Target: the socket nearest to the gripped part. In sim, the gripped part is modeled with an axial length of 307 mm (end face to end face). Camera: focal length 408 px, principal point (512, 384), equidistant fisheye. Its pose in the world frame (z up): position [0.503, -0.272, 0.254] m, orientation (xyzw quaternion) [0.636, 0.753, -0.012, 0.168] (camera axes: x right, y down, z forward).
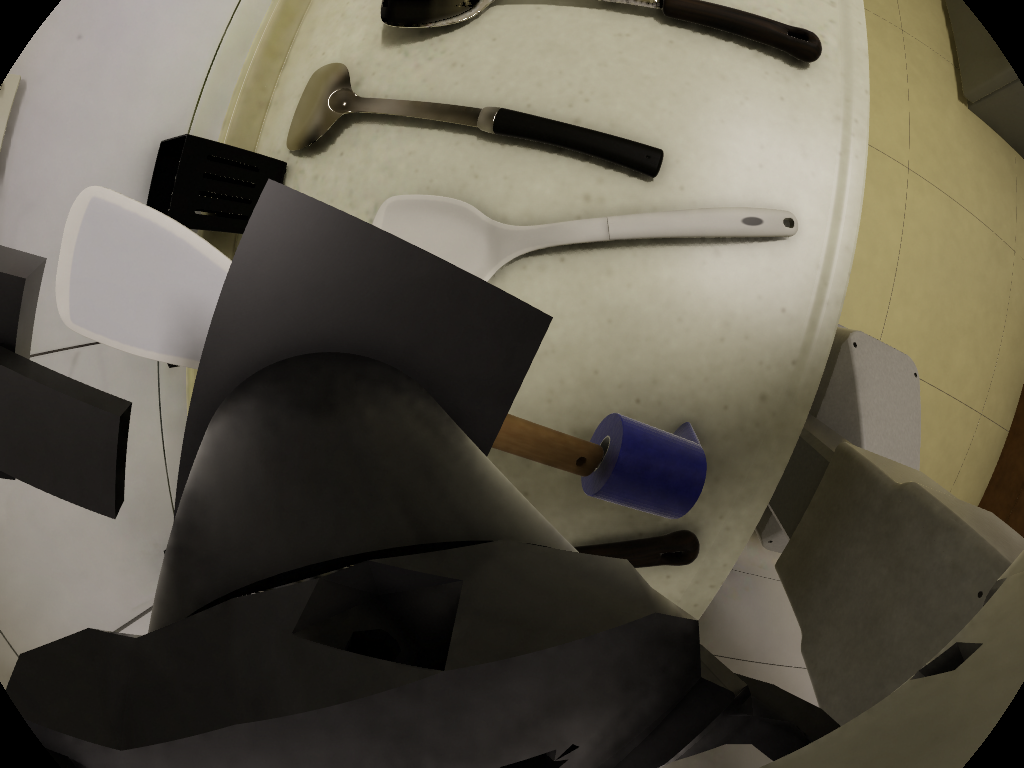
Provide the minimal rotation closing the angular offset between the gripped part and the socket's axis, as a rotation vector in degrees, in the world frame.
[18, -2, 7]
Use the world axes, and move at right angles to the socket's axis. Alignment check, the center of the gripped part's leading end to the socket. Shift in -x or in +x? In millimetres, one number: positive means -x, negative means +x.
3
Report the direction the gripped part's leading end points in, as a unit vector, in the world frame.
[0.32, 0.75, -0.58]
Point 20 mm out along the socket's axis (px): (570, 443)
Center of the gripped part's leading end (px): (596, 462)
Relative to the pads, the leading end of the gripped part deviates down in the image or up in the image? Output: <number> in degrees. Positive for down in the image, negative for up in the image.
0
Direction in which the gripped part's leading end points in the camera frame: [0.83, 0.34, 0.44]
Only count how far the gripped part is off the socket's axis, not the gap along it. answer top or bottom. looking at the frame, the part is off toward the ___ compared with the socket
bottom
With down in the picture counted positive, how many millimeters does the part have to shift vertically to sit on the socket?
-6 mm
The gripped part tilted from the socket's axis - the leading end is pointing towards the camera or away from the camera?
Away
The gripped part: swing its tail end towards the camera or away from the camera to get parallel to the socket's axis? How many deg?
19° away
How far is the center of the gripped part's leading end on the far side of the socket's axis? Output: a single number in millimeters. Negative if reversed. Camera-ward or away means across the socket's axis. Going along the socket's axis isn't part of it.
-6
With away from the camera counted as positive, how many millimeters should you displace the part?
6 mm
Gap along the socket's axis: 3 mm
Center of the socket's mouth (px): (600, 453)
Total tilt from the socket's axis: 19°
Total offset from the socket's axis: 8 mm
